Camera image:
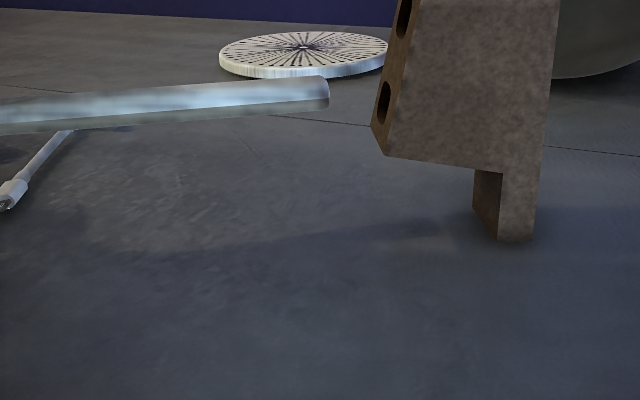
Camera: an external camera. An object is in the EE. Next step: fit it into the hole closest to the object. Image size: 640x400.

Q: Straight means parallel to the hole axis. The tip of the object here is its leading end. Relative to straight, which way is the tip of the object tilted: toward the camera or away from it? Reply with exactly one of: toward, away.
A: away
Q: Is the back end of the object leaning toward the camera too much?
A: Yes
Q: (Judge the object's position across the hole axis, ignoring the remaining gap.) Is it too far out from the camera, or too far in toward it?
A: Too far out from the camera, 5.4 mm.
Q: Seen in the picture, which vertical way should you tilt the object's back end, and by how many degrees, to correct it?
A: Up, 14°
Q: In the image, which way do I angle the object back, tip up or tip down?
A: Tip down
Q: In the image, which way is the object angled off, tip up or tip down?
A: Tip up
